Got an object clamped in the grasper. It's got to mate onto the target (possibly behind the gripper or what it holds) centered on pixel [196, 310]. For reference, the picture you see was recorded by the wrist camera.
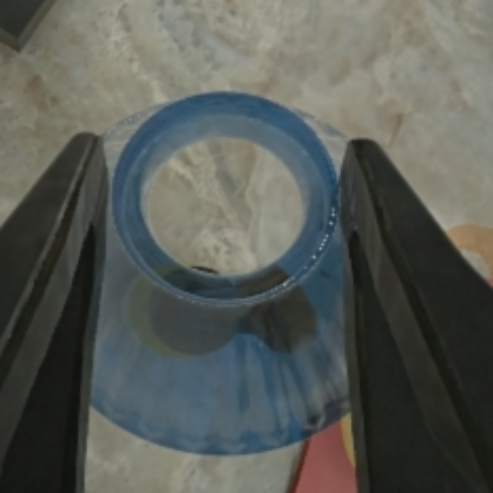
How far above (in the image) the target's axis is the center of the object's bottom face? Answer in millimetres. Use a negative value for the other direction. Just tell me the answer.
10.6
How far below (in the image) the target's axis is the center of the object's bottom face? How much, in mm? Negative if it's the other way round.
-10.6
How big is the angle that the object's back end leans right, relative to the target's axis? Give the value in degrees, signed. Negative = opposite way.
-14
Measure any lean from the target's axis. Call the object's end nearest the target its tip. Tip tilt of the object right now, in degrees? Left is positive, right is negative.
-14°
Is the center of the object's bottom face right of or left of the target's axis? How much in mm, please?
Left, 2.0 mm
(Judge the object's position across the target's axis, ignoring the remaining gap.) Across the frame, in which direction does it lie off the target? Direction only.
left
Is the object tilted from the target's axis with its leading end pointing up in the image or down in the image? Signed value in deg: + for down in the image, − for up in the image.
4
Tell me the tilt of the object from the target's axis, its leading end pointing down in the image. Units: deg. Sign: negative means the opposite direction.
4
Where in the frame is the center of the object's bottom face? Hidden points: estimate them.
(223, 269)
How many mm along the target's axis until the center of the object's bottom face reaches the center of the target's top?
Can't tell exactly from nearly end-on: roughly 30 to 52 mm. A side view would settle it.
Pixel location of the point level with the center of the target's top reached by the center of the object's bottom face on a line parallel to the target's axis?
(190, 277)
